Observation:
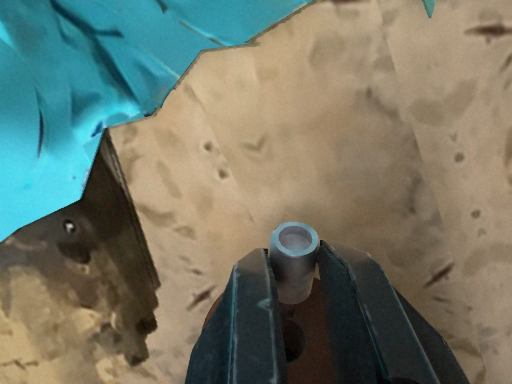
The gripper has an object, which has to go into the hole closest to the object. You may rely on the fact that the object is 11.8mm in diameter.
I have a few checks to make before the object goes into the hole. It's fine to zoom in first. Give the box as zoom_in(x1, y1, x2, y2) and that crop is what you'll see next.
zoom_in(150, 164, 370, 384)
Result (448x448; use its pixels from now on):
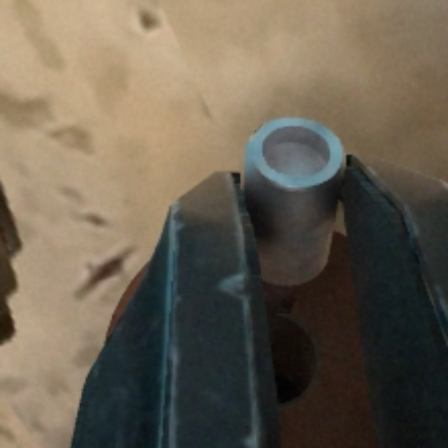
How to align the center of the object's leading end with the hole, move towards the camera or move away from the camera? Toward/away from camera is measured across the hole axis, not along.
towards
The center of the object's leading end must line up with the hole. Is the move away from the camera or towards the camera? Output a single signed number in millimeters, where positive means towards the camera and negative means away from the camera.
+4.1
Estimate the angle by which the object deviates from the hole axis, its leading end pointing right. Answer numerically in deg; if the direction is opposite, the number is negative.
-0.6
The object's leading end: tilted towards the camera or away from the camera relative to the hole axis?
towards
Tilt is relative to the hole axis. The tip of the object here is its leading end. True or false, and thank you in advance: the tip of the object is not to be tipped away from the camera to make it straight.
False
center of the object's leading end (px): (275, 311)
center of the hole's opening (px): (269, 357)
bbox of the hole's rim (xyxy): [223, 314, 316, 404]
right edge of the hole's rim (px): (316, 364)
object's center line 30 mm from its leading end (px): (292, 178)
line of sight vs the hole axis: 23.6°
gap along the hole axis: 6.3 mm
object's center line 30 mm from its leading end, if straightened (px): (288, 194)
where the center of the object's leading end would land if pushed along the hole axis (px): (273, 331)
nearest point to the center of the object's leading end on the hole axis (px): (271, 338)
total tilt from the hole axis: 4.7°
